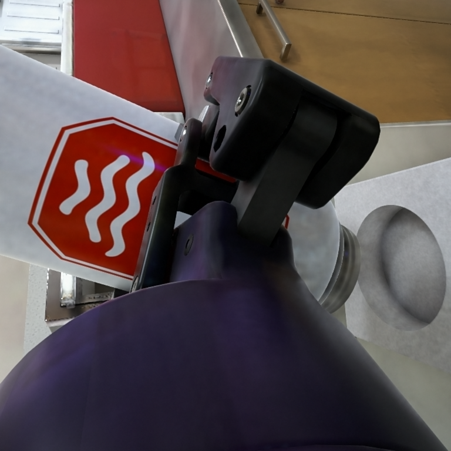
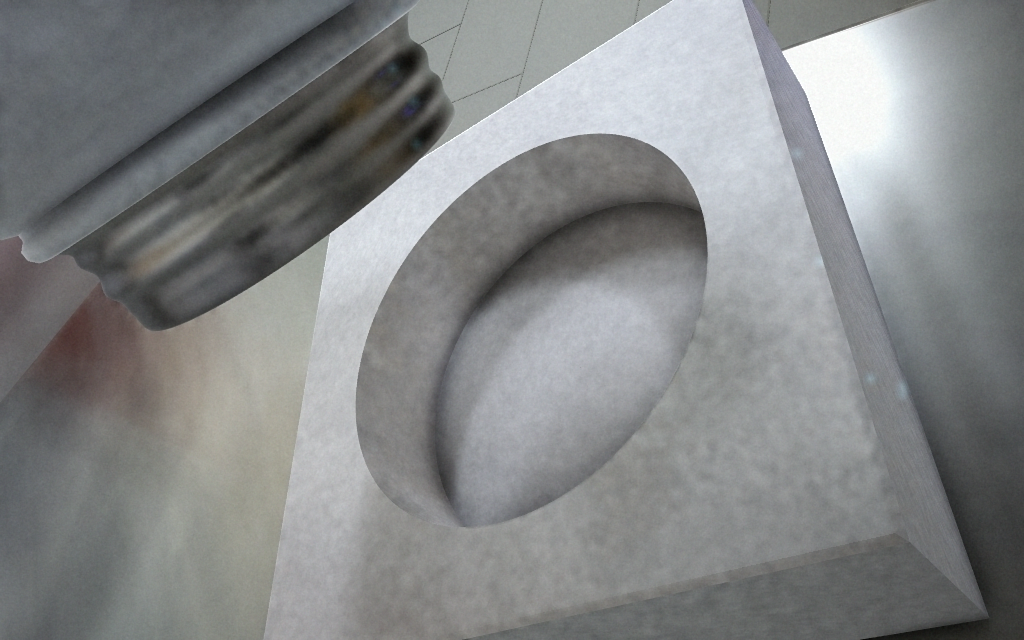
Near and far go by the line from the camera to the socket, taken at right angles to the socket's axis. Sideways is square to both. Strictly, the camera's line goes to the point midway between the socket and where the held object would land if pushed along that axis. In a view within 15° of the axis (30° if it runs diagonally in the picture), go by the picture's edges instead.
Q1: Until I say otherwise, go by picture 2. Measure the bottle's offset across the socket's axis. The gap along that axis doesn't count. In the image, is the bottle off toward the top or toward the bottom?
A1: Bottom
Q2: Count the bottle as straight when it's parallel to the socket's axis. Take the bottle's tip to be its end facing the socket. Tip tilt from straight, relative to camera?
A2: 16° toward the camera.
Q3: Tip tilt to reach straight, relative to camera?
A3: 16° away from the camera.
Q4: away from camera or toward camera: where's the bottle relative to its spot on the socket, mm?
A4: away from camera, 7.6 mm
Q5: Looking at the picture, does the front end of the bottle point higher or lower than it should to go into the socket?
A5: lower
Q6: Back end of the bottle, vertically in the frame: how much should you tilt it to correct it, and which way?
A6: 18°, down
